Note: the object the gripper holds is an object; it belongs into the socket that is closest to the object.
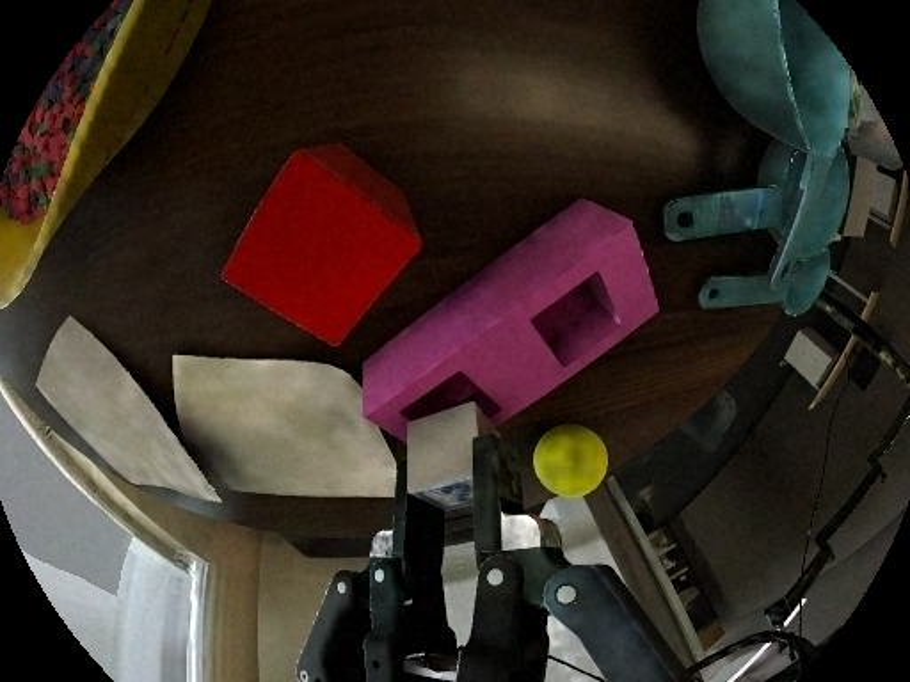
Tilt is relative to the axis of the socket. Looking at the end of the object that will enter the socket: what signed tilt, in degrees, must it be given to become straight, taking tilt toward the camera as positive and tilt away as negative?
-6.7°
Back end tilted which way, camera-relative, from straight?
Away from the camera.
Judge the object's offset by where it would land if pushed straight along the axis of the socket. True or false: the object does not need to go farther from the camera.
True
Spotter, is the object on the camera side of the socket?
No
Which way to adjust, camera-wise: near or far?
Near.
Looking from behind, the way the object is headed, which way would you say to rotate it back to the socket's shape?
Counterclockwise.
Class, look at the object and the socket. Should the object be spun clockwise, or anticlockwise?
anticlockwise
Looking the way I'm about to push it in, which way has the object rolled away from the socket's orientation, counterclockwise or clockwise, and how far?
Clockwise, 10.0°.
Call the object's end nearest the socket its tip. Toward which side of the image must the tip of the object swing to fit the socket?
Left
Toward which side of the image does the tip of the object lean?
Right
